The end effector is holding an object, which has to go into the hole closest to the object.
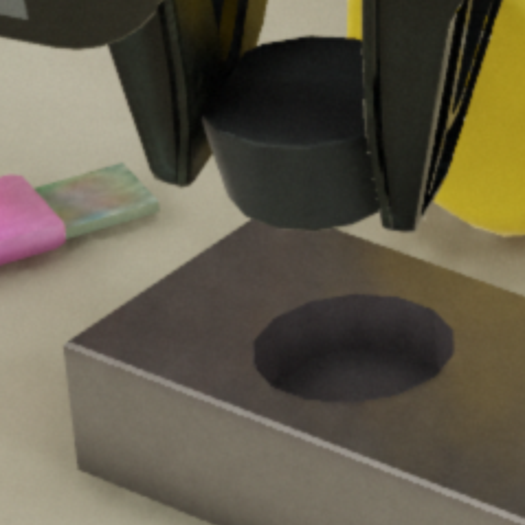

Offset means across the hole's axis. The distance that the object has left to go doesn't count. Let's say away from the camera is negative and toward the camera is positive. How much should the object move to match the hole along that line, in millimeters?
-4.1 mm
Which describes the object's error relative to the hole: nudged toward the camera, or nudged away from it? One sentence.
It's nudged toward the camera.
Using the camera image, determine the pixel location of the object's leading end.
(316,189)
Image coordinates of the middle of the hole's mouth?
(353,347)
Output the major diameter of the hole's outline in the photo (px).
202 px
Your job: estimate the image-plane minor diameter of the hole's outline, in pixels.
106 px
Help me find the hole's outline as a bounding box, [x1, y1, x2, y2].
[252, 294, 453, 402]
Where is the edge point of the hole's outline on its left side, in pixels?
(250,355)
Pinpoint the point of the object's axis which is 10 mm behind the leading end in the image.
(308,105)
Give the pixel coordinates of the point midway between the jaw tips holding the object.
(307,167)
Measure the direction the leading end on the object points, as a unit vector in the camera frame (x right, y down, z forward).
[0.06, 0.82, 0.57]
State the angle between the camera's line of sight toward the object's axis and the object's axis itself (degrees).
59°
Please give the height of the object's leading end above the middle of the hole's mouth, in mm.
22.2 mm
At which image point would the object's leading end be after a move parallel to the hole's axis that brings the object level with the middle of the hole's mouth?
(332,369)
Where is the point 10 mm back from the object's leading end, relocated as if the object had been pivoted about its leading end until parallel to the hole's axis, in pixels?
(309,104)
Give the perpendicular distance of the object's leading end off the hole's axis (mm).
4.8 mm
